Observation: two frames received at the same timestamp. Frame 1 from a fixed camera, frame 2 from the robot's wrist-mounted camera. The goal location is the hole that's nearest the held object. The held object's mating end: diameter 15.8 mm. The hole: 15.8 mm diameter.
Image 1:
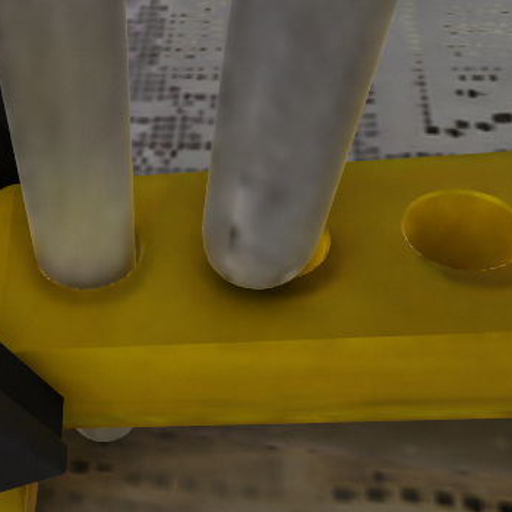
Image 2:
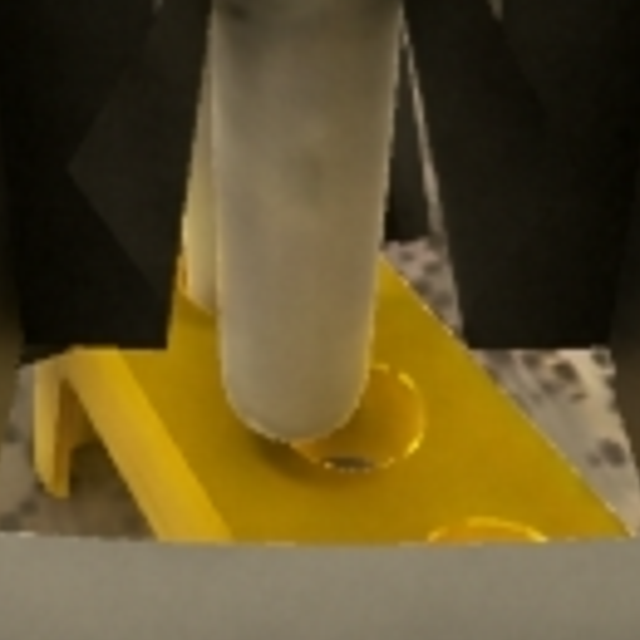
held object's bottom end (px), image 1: (253, 261)
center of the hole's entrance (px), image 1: (270, 238)
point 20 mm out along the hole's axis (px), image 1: (290, 120)
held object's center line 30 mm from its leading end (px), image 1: (297, 65)
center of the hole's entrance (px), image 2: (352, 412)
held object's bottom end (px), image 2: (293, 403)
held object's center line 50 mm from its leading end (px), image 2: (305, 33)
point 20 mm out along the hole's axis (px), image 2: (360, 281)
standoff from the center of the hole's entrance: 1 mm
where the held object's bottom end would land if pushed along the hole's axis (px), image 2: (293, 411)
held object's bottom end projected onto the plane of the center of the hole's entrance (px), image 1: (252, 267)
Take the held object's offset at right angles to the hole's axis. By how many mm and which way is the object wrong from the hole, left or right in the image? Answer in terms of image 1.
2 mm left
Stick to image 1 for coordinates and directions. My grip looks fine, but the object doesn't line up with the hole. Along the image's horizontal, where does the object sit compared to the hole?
To the left of it.
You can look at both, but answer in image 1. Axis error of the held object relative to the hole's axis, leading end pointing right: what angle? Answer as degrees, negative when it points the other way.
-3
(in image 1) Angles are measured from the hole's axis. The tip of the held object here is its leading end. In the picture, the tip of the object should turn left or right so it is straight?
right
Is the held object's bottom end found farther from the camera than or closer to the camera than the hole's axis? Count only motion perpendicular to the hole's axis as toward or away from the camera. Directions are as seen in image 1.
closer
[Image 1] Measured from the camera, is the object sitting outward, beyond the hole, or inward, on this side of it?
Inward
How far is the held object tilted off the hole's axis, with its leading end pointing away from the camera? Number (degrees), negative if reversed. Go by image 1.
0
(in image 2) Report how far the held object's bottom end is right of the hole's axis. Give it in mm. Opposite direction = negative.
-7
